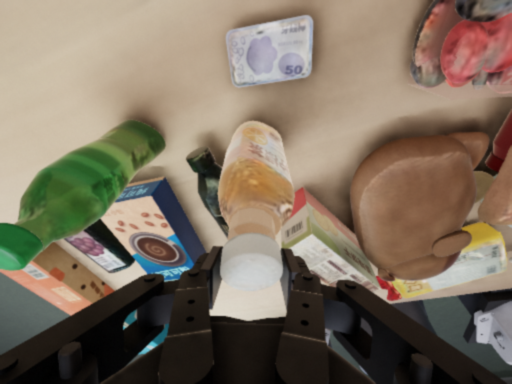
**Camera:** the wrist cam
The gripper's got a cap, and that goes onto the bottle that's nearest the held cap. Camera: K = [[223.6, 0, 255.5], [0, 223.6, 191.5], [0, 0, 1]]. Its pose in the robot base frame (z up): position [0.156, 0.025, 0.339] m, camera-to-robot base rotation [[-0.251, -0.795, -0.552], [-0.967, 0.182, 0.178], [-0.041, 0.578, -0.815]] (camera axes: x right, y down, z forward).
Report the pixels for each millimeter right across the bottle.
1.4
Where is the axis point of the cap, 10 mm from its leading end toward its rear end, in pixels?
[251, 265]
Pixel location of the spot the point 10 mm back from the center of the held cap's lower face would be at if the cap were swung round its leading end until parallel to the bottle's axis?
[250, 264]
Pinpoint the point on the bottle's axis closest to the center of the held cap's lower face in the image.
[250, 248]
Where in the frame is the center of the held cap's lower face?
[251, 252]
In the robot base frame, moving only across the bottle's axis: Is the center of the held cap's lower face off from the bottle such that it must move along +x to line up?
yes
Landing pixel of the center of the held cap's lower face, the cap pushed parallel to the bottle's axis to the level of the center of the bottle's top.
[251, 242]
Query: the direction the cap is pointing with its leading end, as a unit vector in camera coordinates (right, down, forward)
[-0.04, -0.59, 0.81]
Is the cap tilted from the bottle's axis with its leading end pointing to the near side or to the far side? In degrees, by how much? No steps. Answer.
0°
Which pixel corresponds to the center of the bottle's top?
[251, 238]
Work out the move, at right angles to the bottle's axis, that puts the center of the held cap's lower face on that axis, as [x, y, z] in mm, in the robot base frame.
[3.5, -0.6, 0.0]
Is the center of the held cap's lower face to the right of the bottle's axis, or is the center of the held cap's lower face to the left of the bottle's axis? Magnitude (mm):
right, 0.5 mm
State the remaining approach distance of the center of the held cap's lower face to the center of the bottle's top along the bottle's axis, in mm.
8.7 mm
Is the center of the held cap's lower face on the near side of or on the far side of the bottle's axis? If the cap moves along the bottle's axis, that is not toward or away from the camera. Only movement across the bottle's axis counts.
far side
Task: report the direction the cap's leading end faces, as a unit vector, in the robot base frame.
[0.03, 0.08, -1.00]
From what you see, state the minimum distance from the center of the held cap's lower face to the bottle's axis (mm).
3.6 mm
